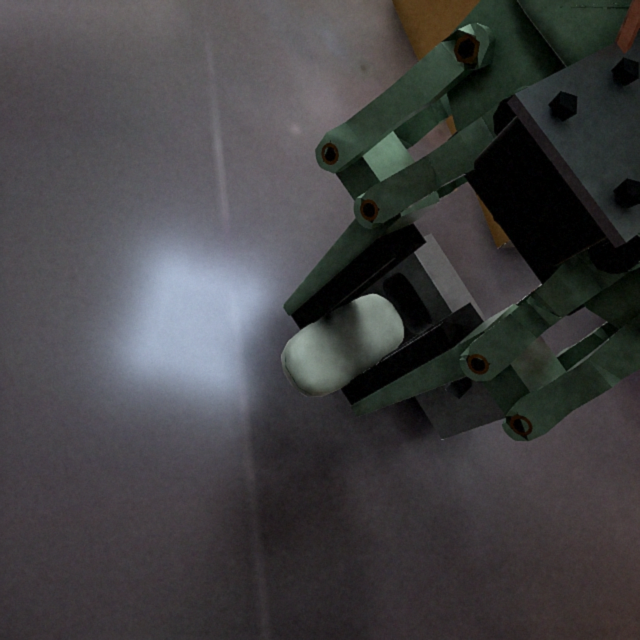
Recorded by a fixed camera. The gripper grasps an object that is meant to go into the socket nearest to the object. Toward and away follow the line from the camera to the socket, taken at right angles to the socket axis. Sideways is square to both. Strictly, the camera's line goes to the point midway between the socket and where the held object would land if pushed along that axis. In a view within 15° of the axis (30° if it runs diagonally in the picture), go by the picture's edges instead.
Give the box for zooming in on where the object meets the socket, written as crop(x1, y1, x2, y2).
crop(250, 150, 480, 380)
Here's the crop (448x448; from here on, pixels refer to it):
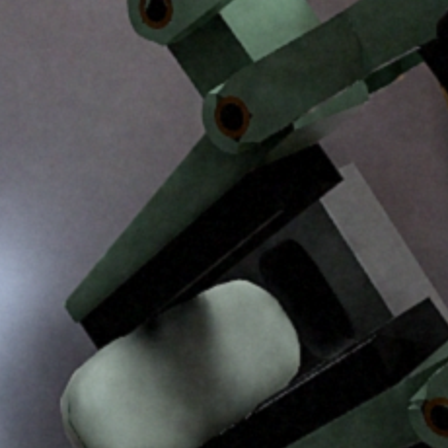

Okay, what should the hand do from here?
Tilt the object's back end 6° to the near side, pivoting on its leading end. Move the object 5.2 mm to the near side. Then slide it straight in.
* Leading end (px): (280, 317)
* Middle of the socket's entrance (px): (305, 299)
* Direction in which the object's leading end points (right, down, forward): [0.67, -0.37, 0.64]
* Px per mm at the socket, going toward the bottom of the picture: 4.9
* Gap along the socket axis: 3.4 mm
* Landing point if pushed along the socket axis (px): (289, 312)
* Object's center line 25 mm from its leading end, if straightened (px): (213, 360)
